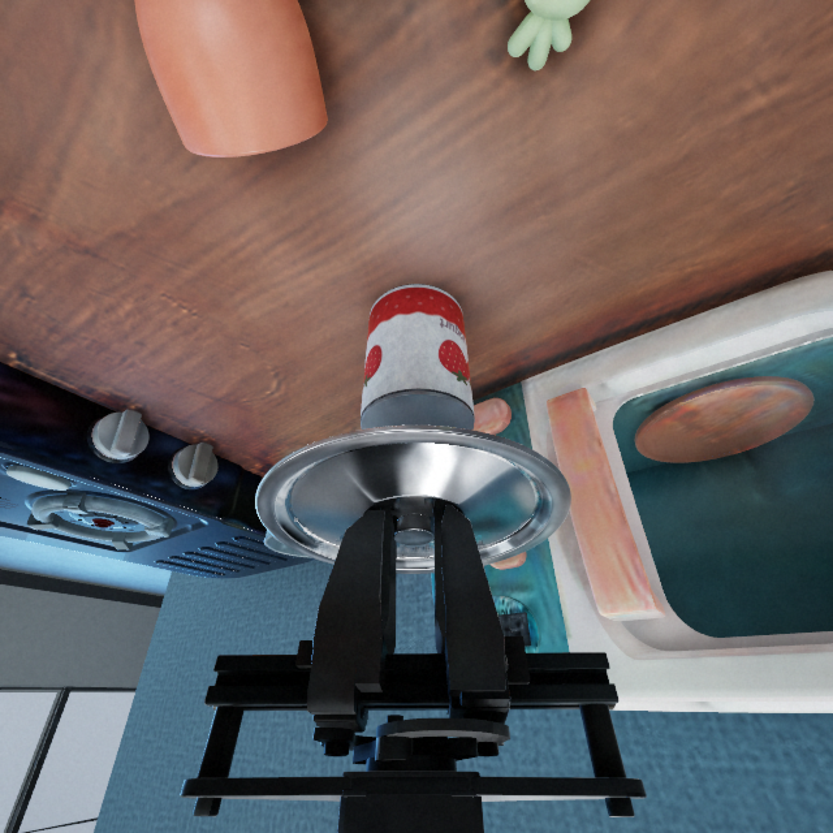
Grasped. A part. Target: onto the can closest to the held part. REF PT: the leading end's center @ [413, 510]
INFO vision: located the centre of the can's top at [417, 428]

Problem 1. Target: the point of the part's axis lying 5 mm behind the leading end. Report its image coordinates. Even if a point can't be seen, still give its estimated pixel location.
[414, 524]

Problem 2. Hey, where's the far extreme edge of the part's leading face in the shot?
[414, 558]

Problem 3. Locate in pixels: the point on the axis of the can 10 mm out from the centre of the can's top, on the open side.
[417, 450]

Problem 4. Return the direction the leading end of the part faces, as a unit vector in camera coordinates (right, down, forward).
[-0.01, -0.77, 0.63]

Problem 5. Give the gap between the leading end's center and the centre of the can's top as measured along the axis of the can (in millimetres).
36.4

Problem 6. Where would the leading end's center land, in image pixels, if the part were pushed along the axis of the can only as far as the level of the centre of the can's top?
[413, 418]

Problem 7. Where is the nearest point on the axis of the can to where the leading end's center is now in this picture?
[418, 518]

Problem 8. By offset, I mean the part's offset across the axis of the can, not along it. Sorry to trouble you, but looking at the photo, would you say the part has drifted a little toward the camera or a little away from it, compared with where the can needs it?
toward

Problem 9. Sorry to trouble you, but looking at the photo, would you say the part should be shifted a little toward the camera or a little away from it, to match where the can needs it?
away

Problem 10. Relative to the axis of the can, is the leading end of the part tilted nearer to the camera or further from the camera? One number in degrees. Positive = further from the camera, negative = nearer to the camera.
6

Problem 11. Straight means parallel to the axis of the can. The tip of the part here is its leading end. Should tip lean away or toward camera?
toward

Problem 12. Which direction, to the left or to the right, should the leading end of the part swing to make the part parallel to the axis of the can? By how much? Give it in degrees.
0°

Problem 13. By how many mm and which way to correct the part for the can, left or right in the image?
1.6 mm right

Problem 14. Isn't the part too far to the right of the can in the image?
No
